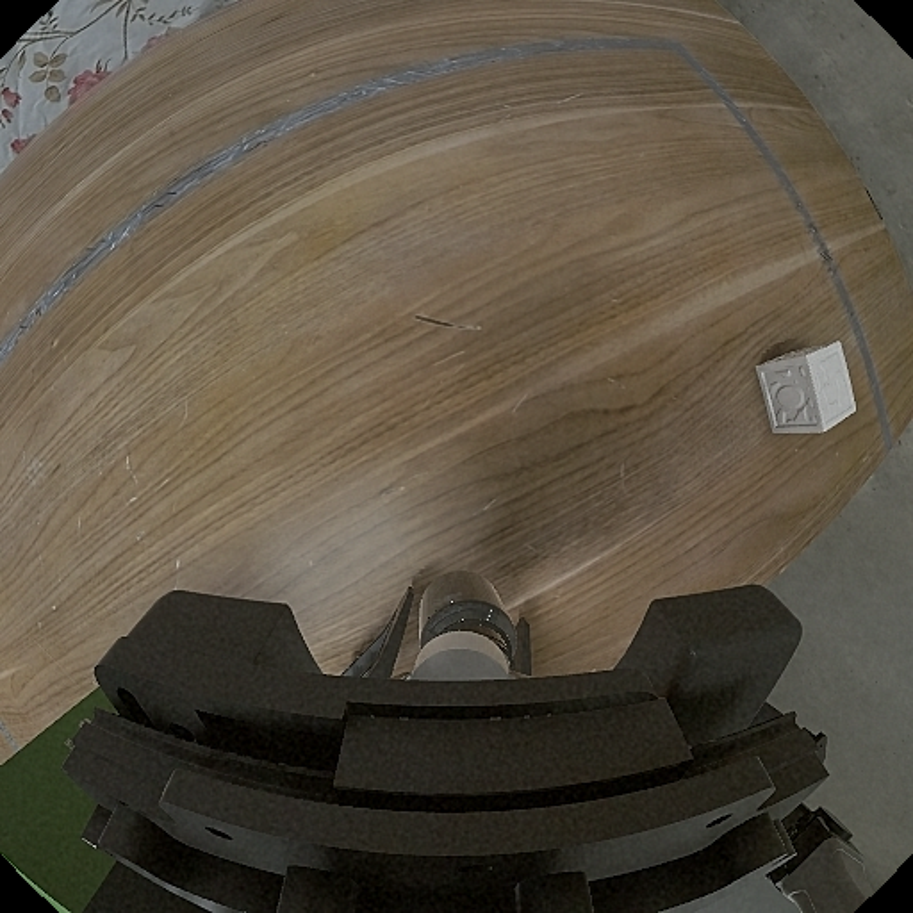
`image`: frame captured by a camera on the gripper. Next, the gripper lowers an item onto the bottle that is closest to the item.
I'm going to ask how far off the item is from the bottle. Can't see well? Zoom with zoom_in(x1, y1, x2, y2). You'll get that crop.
zoom_in(340, 560, 540, 760)
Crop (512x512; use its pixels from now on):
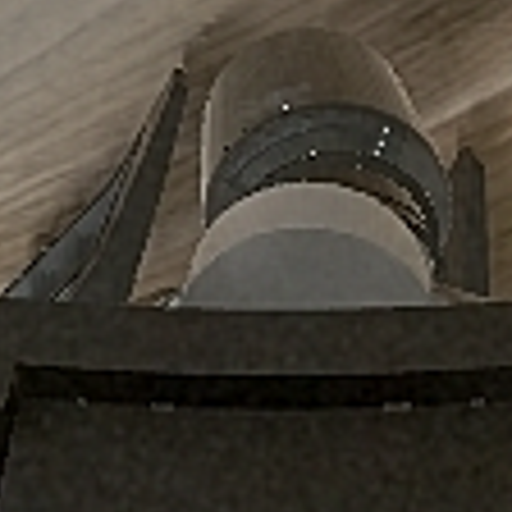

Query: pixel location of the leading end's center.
(309, 290)

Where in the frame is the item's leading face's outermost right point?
(428, 269)

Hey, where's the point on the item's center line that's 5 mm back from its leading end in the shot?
(308, 304)

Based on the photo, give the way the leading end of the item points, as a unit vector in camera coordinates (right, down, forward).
[0.04, 0.07, 1.00]

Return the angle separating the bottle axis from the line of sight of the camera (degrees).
32.6°

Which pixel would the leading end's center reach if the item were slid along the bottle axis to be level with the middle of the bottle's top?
(307, 278)

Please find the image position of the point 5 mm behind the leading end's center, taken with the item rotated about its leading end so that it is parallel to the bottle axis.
(312, 307)

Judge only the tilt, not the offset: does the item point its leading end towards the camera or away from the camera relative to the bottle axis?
Away

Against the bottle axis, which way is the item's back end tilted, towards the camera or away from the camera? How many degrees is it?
Towards, 7.0°

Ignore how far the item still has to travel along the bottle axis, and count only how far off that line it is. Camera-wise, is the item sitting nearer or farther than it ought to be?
nearer

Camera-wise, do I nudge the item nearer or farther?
farther

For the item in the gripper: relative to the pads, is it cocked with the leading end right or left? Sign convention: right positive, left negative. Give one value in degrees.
2.6
